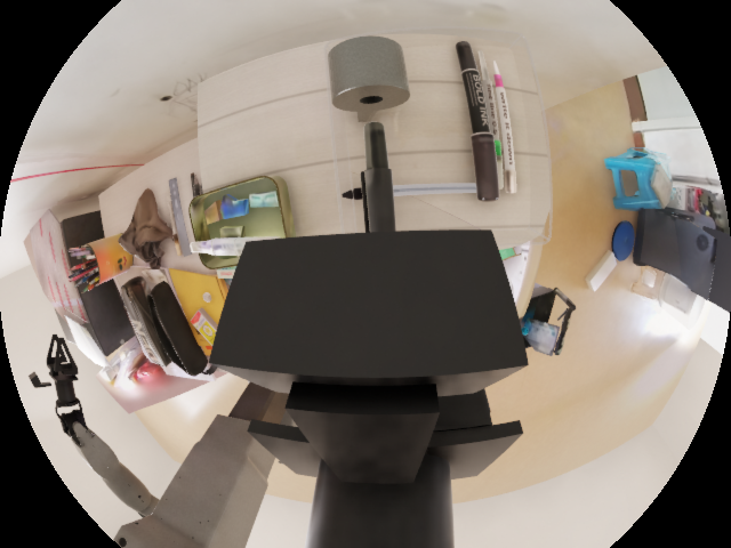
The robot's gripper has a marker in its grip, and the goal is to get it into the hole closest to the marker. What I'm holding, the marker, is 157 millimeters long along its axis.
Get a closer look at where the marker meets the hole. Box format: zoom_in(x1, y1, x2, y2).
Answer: zoom_in(290, 70, 440, 220)
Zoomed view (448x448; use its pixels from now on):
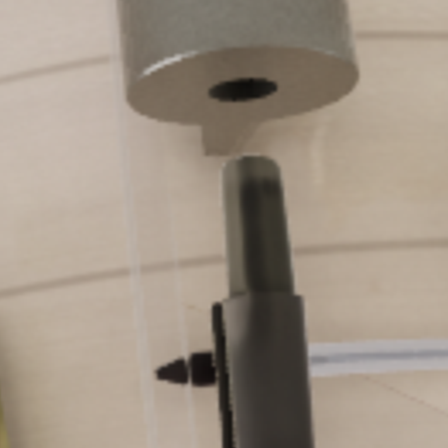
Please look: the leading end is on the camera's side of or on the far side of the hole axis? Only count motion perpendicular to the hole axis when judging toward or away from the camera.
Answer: Far side
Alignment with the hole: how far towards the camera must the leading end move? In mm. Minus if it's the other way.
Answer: +7.1
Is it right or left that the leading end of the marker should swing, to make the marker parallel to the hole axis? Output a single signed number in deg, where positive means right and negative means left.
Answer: -1
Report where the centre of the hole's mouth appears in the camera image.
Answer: (242, 90)
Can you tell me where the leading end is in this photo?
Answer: (249, 160)
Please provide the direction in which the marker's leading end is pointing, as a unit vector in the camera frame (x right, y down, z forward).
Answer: [-0.08, -0.97, -0.21]
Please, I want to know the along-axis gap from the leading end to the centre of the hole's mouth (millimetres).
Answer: 14.3
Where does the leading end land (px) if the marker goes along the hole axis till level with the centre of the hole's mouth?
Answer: (241, 101)
